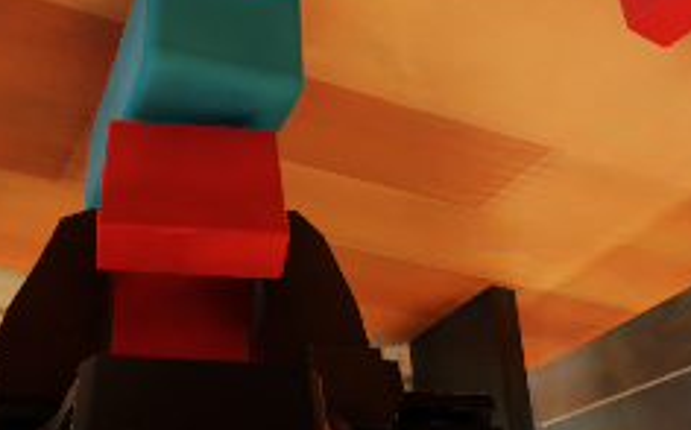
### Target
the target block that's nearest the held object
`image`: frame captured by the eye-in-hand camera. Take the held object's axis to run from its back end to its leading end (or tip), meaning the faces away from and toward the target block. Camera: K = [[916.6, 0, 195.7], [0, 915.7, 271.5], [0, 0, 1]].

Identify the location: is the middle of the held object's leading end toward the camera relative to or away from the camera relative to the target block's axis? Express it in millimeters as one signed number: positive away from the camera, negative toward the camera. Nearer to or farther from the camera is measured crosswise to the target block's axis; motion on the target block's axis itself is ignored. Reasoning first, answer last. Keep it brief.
Leading end at (181, 251), target block at (180, 174)
Gap along the axis ≈ 14.3 mm
Pushed straight on, it lands at (182, 191)
Its miss has a component of 17.0 px away from the camera
Scale that way ≈ 2.83 px/mm
Offset = 17.0 / 2.83 = 6.0 mm
=> 6.0

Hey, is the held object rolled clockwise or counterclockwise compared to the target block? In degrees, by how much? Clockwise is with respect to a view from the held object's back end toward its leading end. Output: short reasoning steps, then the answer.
Across its leading end, its midline runs from (106, 247) to (256, 255)
Matched to the target block, that would run from (108, 235) to (252, 267)
So it's rolled about 12° counterclockwise
=> 12 degrees counterclockwise

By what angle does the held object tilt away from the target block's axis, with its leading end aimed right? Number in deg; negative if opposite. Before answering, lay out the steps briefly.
Leading end at (181, 251)
20 mm back along its center line: (181, 325)
If it were straight, that would be at (180, 344)
The difference has a component of 0.3 px right
At about 5.46 px/mm, that's 0.3 / 5.46 = 0.1 mm
Its back end leans asin(0.1 / 20) = 0° that way
=> 0

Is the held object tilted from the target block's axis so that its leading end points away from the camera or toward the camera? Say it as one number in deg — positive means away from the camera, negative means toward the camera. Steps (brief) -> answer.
If it were straight, the held object would be seen about 60° from end-on
It's seen about 41° from end-on
Its back end leans 60 - 41 = 19° toward the camera, so its leading end points away from the camera
=> 19

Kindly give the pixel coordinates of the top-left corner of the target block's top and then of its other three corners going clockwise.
(146, 61), (306, 94), (205, 256), (81, 237)

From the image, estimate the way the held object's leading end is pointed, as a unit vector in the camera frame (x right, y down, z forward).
[-0.01, -0.68, 0.73]
